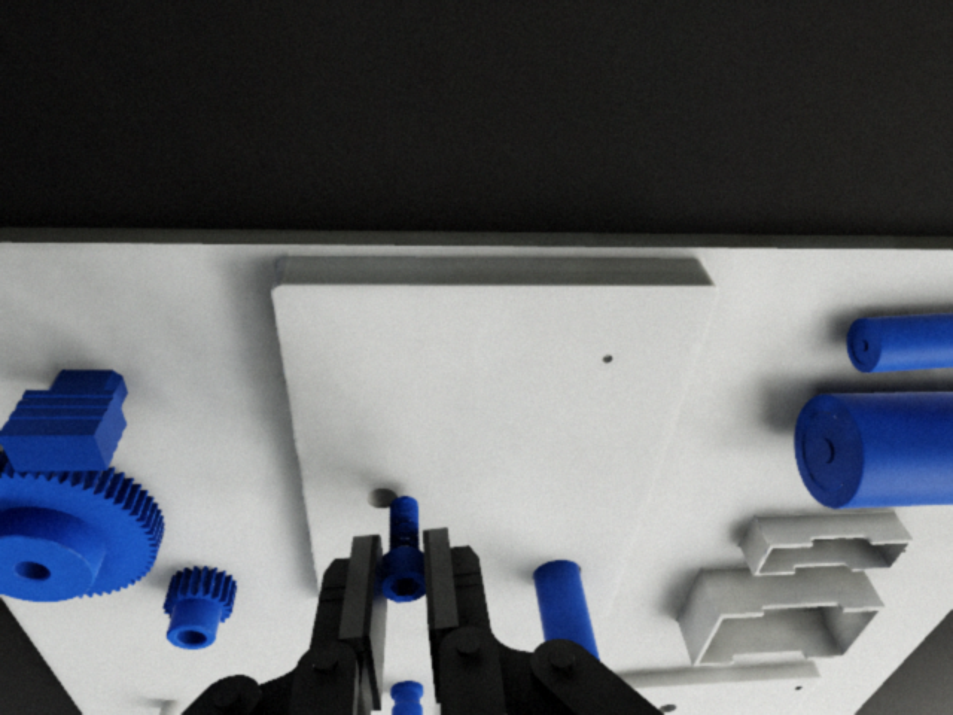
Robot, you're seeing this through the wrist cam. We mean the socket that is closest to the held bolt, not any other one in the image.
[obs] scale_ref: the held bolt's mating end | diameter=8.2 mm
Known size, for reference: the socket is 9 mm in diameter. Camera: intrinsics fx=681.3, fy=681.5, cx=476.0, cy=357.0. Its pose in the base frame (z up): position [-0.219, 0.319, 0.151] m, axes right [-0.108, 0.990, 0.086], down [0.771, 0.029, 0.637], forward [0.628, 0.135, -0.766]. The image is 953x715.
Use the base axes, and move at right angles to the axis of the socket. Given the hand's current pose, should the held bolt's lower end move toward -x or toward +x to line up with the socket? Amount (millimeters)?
2.3 mm +x
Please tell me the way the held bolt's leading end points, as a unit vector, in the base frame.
[0.09, 0.00, -1.00]
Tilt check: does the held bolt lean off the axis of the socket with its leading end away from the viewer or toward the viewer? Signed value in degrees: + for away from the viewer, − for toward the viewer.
5
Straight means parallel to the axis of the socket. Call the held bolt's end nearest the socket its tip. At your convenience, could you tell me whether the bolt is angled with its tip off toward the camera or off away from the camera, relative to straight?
Away
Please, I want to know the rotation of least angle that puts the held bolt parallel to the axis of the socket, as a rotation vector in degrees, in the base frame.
[0, 5, 0]
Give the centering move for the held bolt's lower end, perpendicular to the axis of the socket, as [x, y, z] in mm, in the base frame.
[2.3, -6.3, 0.0]
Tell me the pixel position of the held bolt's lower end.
(403,505)
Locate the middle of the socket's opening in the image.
(381,498)
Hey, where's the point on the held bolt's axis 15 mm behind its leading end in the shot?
(404,546)
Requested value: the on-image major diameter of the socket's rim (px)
31
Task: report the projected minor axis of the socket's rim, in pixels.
19
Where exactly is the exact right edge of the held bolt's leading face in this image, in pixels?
(418,505)
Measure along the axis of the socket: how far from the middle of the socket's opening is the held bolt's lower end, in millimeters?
4.3 mm
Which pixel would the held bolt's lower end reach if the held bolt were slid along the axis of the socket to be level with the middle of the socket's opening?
(403,493)
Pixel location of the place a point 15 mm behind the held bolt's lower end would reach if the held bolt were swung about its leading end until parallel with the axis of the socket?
(404,549)
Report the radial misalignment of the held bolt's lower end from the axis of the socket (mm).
6.8
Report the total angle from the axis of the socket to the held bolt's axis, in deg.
5
